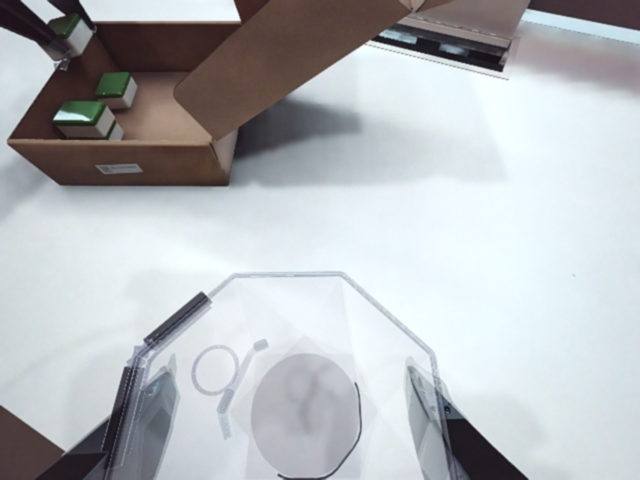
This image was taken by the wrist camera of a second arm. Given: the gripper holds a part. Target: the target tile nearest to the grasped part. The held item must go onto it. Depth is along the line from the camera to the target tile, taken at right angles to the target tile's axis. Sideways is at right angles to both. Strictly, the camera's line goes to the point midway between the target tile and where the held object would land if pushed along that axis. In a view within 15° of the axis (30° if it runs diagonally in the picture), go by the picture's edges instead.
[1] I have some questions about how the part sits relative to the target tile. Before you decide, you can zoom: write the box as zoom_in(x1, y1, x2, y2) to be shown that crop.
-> zoom_in(30, 0, 160, 130)
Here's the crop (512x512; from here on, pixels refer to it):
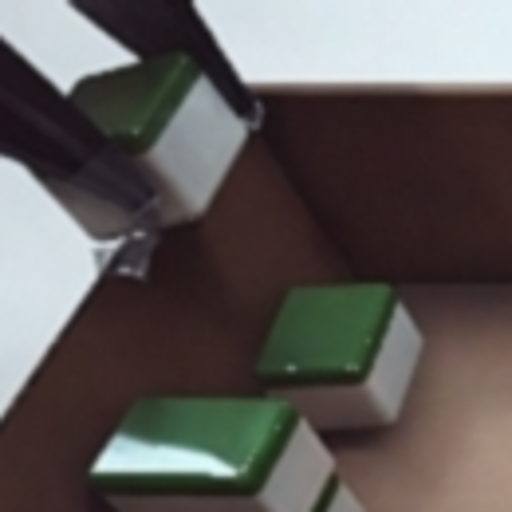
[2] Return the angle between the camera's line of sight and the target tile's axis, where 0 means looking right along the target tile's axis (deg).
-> 61.8 degrees
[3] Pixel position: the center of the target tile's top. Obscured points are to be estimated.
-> (320, 325)
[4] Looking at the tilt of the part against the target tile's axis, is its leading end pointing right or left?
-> right
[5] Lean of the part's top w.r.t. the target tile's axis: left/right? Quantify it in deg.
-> left, 5.8 degrees
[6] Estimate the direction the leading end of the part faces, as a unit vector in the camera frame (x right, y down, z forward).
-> [0.17, 0.49, 0.85]
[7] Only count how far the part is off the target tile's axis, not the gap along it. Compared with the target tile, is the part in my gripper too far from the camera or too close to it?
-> It's too close to the camera.
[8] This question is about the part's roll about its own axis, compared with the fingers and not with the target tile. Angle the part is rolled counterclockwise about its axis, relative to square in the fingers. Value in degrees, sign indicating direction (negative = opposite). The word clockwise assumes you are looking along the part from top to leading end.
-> 12.5
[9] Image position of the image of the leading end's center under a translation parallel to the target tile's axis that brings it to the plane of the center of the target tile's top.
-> (293, 353)
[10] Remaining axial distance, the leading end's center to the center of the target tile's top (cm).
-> 4.79 cm
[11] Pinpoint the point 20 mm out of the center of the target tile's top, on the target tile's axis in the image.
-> (277, 262)
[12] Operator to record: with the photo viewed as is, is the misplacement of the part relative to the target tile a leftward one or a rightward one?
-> Leftward
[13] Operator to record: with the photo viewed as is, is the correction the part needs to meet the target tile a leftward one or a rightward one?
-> Rightward
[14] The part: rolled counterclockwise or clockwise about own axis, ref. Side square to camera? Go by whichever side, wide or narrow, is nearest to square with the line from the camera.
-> clockwise
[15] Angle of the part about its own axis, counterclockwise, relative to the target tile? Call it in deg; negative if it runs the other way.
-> 3.0
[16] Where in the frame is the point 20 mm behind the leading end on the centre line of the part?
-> (109, 109)
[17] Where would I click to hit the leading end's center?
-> (177, 190)
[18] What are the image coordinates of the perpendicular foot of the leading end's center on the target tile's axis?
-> (210, 163)
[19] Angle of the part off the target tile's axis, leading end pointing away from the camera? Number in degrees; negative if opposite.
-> -7.2
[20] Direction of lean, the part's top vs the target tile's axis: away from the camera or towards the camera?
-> away
